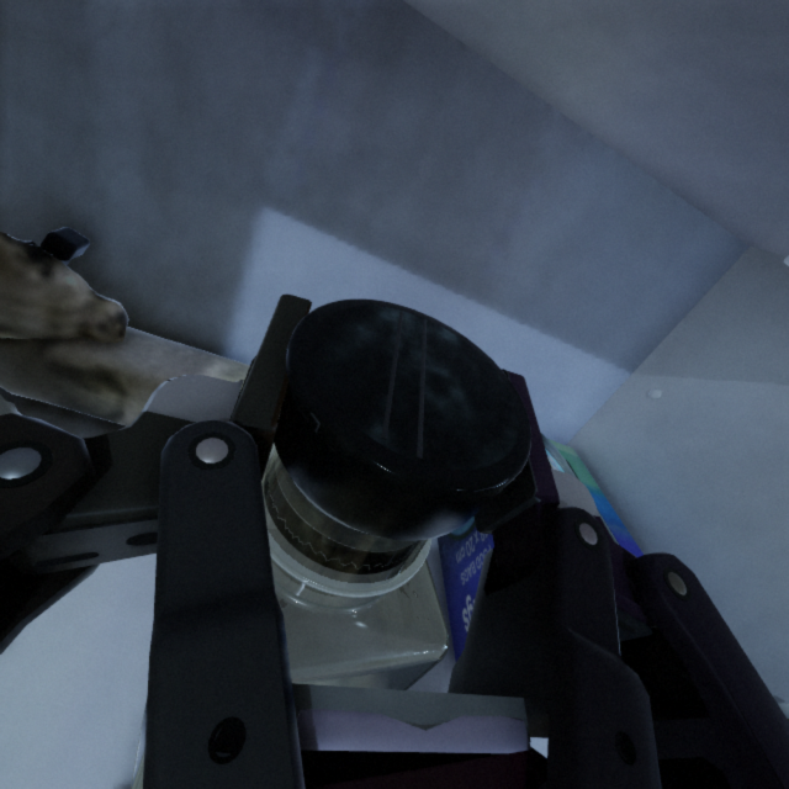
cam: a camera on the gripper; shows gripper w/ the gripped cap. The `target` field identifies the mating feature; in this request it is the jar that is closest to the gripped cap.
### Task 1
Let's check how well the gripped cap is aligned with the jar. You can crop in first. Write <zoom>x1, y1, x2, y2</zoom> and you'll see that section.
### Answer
<zoom>120, 280, 540, 700</zoom>
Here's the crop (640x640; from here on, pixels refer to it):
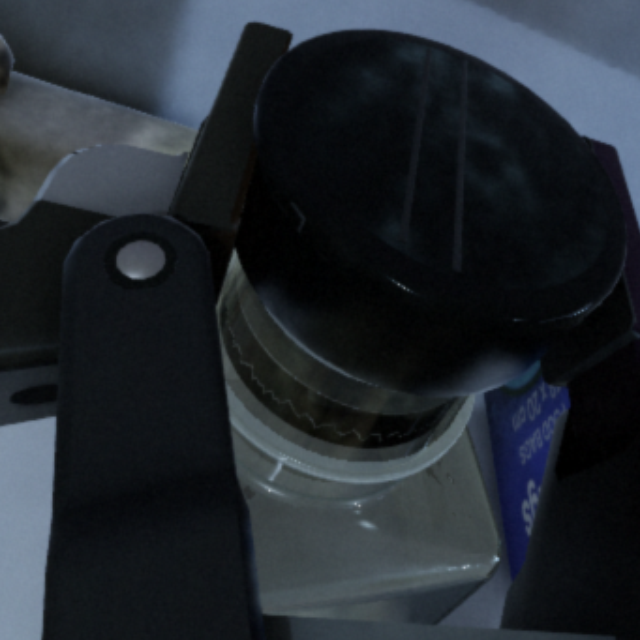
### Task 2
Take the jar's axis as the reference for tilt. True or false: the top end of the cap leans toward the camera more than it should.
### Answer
True
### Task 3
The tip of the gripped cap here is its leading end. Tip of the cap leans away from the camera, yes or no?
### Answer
Yes
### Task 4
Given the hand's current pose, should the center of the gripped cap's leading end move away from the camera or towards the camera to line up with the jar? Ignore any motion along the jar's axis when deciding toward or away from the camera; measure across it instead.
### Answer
Away
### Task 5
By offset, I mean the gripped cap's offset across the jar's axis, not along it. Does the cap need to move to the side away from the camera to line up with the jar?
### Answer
Yes
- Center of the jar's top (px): (378, 274)
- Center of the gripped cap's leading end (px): (407, 230)
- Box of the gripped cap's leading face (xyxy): [229, 114, 557, 399]
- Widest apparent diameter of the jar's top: 281 px
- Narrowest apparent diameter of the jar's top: 187 px
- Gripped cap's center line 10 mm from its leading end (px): (432, 188)
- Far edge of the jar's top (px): (416, 210)
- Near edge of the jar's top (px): (321, 373)
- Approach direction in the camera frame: [-0.42, 0.77, 0.48]
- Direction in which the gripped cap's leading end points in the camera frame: [-0.39, 0.68, 0.63]
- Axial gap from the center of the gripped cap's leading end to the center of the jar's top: 13.7 mm
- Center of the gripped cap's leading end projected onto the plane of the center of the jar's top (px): (374, 287)
